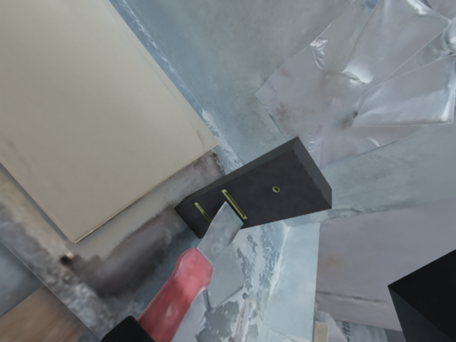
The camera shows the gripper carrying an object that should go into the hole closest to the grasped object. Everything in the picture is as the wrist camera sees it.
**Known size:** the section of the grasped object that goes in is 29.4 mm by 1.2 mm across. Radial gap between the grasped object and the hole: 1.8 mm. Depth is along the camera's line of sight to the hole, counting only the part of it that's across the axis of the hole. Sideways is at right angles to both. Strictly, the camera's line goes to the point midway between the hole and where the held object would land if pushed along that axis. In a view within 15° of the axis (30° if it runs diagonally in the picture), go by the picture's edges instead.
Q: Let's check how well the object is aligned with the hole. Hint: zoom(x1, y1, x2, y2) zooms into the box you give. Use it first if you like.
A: zoom(140, 162, 320, 342)
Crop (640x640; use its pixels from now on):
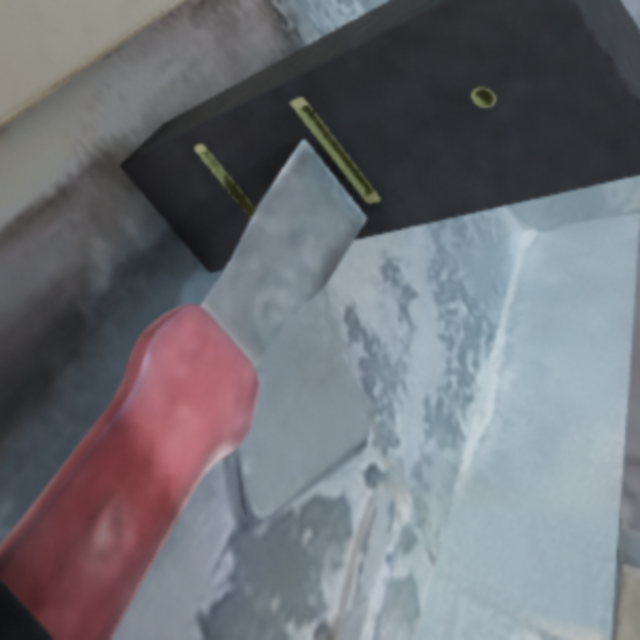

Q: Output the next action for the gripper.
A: Twist the object 3° clockwise, as seen from its back end. Shift the object 4 mm left and 3 mm to the near side. Then guide it straight in.

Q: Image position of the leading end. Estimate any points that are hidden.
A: (335, 178)

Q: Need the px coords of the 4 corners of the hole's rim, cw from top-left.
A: (296, 109), (307, 104), (375, 193), (363, 196)

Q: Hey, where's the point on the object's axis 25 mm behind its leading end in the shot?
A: (292, 243)

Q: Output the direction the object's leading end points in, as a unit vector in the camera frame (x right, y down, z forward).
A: [0.46, -0.47, 0.75]

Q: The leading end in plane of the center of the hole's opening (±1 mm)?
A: no

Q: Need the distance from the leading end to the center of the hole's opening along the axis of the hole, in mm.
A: 6 mm

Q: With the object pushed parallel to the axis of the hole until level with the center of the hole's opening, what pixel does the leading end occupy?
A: (343, 165)
